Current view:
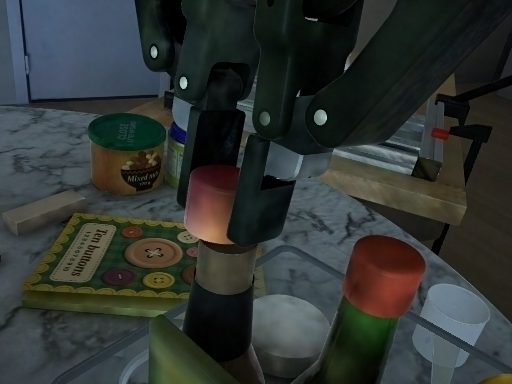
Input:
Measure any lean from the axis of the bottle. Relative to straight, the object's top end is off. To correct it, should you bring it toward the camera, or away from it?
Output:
toward

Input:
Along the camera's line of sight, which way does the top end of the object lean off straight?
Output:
Away from the camera

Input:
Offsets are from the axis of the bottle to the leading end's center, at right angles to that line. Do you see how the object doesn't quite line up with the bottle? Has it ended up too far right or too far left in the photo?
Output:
It's ended up too far left.

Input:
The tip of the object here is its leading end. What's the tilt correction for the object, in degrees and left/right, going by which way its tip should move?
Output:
2° right

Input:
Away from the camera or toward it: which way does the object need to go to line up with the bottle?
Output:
toward
